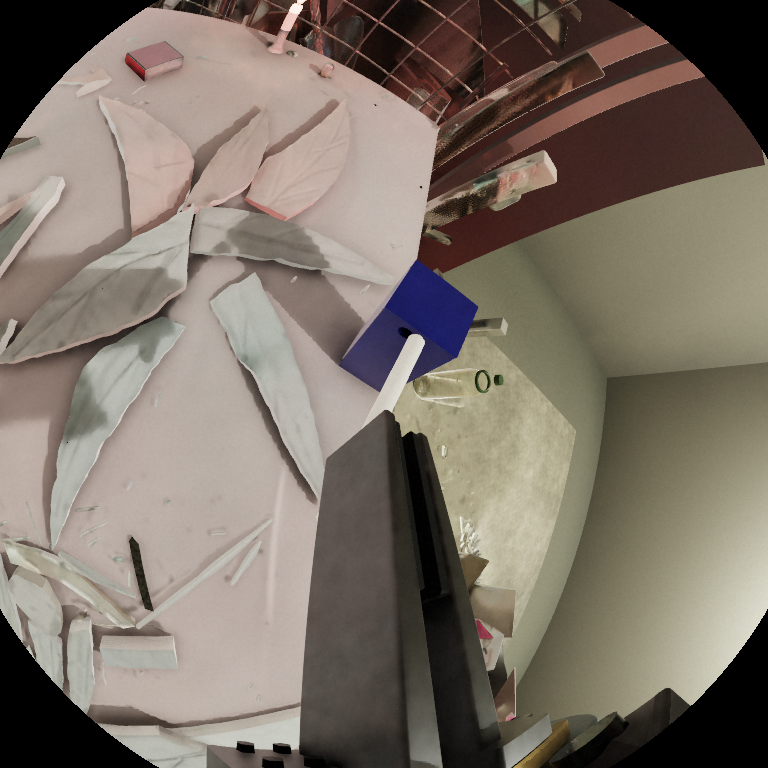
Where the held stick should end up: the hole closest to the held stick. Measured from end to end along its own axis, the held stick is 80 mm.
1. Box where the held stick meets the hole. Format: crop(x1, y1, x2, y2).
crop(360, 270, 480, 390)
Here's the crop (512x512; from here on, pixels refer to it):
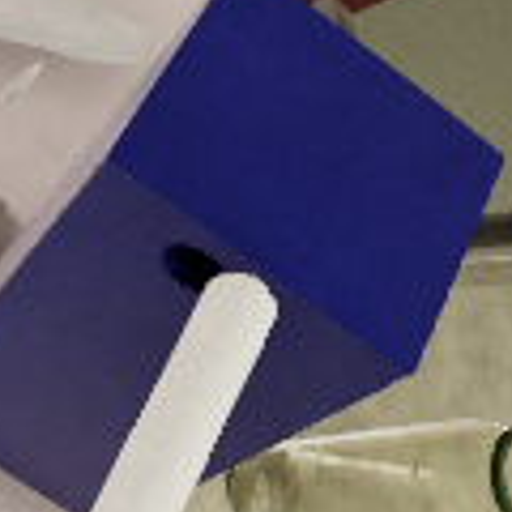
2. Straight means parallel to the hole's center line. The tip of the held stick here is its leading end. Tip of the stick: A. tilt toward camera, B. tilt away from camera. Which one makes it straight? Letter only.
B
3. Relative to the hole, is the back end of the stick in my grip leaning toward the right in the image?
Yes
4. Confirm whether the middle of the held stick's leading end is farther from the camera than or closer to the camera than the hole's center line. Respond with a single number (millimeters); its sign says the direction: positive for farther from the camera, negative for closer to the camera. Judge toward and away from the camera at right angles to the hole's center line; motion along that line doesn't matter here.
-9.1
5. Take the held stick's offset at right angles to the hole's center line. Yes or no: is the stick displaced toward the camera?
Yes
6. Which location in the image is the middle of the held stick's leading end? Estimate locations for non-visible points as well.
(249, 286)
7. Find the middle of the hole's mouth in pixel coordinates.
(194, 270)
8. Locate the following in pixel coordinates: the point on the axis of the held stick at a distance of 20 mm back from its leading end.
(160, 463)
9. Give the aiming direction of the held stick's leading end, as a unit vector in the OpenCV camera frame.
[0.43, -0.84, 0.32]
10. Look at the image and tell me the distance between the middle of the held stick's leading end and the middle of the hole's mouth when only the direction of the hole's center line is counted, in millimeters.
4.3 mm
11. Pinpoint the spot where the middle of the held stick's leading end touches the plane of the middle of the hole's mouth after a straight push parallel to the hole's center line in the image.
(266, 253)
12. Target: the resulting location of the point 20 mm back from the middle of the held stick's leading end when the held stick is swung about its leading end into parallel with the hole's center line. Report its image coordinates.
(157, 456)
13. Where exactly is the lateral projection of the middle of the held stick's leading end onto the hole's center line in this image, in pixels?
(176, 301)
